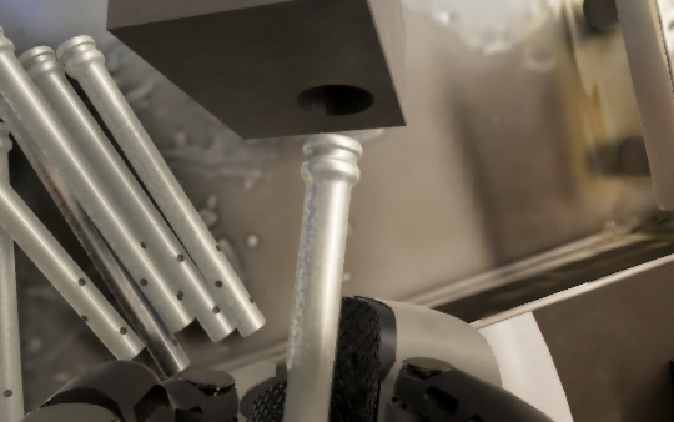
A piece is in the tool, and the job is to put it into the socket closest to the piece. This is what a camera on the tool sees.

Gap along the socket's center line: 11.3 mm
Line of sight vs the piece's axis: 71°
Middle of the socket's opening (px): (335, 101)
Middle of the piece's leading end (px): (333, 143)

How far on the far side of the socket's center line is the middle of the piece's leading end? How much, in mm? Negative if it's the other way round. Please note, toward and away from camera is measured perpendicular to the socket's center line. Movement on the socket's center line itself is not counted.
-0.6

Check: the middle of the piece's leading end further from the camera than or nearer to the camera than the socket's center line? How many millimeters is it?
Nearer, 0.6 mm
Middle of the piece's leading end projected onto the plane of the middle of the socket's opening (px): (333, 100)

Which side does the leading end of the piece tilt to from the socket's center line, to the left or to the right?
Right

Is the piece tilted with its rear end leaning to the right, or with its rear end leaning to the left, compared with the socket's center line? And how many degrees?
Left, 6°
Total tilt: 6°
